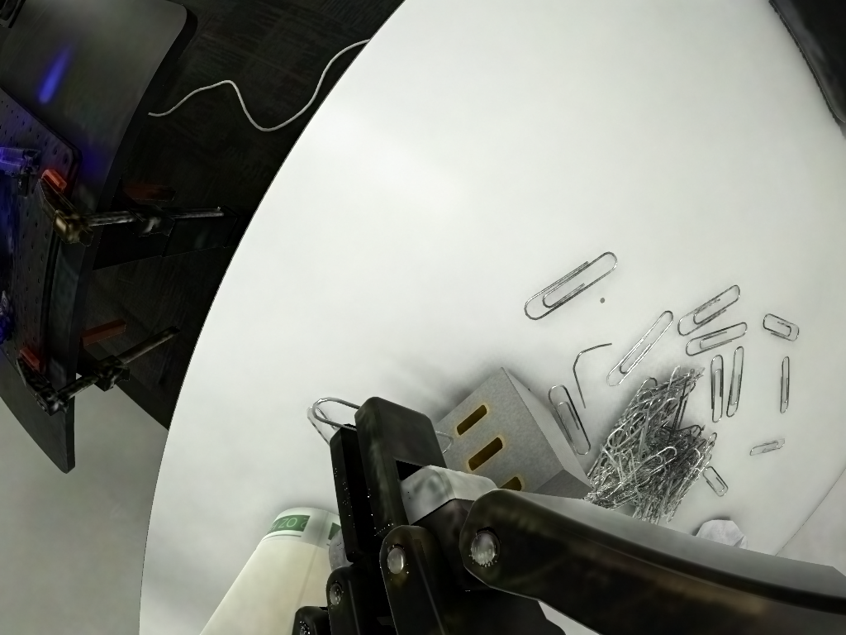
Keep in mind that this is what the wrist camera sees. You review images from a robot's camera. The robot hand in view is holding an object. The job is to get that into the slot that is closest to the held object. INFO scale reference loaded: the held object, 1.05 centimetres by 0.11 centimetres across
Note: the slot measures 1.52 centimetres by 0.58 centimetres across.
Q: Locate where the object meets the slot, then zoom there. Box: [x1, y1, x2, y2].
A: [420, 400, 530, 510]
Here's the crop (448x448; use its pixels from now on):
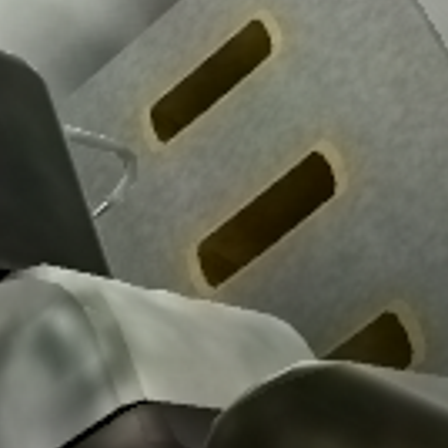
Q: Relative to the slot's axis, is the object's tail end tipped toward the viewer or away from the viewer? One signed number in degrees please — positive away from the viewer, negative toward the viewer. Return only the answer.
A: -7
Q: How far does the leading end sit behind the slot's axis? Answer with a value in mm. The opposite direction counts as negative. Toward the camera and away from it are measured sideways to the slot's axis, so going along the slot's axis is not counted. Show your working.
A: Leading end at [123, 197], slot at [265, 220]
Gap along the axis ≈ 15.9 mm
Pushed straight in, it lands at [245, 269]
Its miss has a component of 9.2 px toward the viewer
Scale that way ≈ 7.92 px/mm
Offset = 9.2 / 7.92 = 1.2 mm
Answer: -1.2
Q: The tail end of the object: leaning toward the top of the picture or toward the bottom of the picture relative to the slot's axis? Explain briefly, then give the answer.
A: Leading end at [123, 197]
10 mm back along its center line: [31, 172]
If it were straight, that would be at [35, 144]
The difference has a component of 25.9 px toward the bottom of the picture
At about 13.08 px/mm, that's 25.9 / 13.08 = 2.0 mm
Its tail end leans asin(2.0 / 10) = 12° that way, so its leading end points toward the top of the picture
Answer: Down
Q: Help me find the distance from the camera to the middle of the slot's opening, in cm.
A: 13.2 cm
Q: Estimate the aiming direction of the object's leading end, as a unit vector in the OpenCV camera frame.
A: [0.74, 0.41, 0.53]
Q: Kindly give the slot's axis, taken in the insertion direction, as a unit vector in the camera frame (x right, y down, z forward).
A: [0.70, 0.59, 0.40]
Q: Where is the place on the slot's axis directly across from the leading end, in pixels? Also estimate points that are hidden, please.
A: [145, 145]
